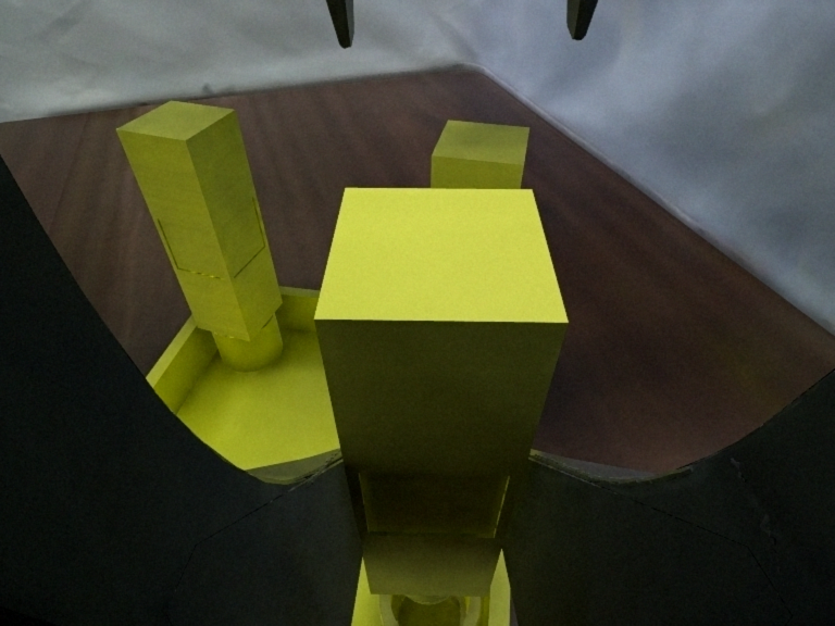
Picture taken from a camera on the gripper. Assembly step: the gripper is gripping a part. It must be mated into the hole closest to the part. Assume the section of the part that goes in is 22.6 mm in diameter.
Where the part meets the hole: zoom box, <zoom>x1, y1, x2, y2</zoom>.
<zoom>360, 366, 620, 626</zoom>
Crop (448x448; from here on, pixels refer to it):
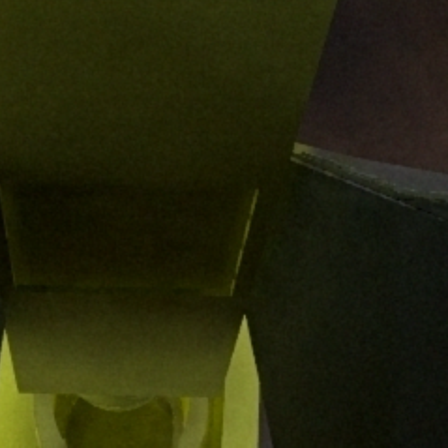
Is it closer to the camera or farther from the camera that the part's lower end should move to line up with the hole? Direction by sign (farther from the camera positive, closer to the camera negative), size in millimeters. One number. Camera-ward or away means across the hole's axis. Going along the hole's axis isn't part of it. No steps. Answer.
-5.0
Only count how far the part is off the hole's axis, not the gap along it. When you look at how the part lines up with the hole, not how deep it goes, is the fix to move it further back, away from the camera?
No
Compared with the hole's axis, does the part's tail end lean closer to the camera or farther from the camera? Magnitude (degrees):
closer, 1.3 degrees
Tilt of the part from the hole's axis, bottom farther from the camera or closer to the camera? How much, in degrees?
farther, 1.3 degrees
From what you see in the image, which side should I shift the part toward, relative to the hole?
The right
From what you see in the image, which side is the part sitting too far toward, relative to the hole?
The left
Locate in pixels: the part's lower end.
(118,349)
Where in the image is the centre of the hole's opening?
(120,397)
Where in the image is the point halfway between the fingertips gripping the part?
(122,121)
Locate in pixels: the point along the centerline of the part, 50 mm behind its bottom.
(123,220)
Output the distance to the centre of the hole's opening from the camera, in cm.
18.2 cm
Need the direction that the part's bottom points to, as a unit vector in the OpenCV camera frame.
[0.00, 0.72, 0.70]
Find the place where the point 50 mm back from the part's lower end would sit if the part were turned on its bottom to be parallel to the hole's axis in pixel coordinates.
(123,212)
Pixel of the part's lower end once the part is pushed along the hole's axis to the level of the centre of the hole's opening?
(117,367)
